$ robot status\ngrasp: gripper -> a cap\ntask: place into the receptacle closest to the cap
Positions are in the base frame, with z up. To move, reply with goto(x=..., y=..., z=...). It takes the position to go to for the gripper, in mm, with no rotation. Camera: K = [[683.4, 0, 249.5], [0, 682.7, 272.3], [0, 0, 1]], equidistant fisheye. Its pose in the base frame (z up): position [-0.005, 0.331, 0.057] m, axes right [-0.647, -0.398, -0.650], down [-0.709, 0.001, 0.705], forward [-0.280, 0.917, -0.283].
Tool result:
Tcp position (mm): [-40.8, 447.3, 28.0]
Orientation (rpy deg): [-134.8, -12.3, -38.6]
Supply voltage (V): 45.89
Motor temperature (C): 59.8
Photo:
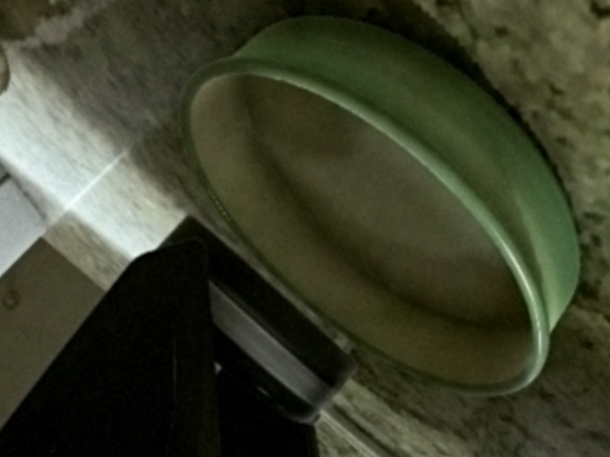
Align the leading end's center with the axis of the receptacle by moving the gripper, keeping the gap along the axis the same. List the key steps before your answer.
Now at [-40.8, 447.3, 28.0]
Move by [0.5, -13.3, 0.0]
x: -40.8 + 0.5 = -40.3
y: 447.3 - 13.3 = 434.0
z: 28.0 + 0.0 = 28.0
Final answer: goto(x=-40.3, y=434.0, z=28.0)
